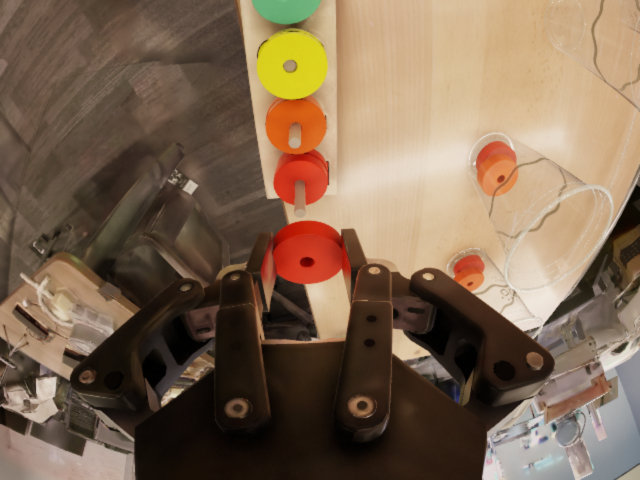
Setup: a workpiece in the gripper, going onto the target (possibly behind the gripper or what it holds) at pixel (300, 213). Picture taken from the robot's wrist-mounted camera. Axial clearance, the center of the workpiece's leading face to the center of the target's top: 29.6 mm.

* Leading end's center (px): (307, 247)
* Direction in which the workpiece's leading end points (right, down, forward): [-0.05, -0.69, 0.72]
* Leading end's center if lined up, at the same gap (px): (300, 249)
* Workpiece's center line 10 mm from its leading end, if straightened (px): (308, 261)
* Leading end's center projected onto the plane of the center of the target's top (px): (306, 211)

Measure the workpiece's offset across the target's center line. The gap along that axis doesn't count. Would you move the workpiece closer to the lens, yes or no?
No

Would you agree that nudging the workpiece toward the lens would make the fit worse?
Yes
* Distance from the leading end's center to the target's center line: 3.9 mm
